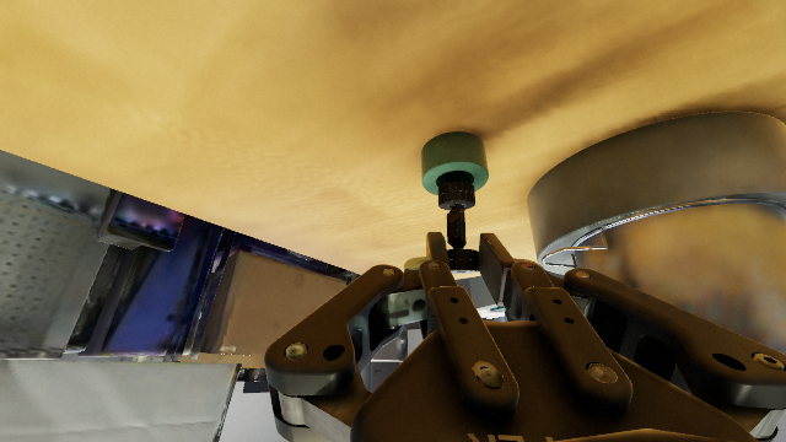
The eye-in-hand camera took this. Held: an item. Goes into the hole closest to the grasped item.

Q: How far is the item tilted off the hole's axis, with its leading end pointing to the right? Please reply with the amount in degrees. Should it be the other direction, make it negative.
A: 2
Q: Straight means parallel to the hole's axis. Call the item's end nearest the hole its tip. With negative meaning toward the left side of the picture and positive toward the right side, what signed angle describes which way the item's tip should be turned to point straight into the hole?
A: -2°
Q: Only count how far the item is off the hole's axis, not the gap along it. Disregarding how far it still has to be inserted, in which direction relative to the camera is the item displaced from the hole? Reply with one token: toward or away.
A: away
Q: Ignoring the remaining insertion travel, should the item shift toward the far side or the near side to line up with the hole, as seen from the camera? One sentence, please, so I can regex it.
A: It should shift toward the near side.
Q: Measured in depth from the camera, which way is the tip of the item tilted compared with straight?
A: Toward the camera
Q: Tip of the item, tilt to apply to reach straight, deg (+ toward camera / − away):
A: -10°
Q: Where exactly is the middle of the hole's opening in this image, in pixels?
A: [454, 181]
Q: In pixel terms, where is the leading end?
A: [455, 187]
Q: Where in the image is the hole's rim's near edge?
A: [453, 170]
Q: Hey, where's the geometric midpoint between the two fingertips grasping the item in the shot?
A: [459, 248]
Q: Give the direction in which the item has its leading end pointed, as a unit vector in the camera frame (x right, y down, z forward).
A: [0.01, -0.97, 0.25]
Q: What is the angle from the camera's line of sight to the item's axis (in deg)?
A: 70
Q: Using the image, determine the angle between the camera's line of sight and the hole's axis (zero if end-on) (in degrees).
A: 58
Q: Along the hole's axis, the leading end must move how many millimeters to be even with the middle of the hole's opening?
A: 2 mm
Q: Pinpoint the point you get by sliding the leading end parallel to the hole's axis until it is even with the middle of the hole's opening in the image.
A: [455, 183]
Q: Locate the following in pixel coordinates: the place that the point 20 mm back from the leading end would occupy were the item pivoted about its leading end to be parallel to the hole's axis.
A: [458, 218]
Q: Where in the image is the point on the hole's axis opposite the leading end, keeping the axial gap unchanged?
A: [455, 184]
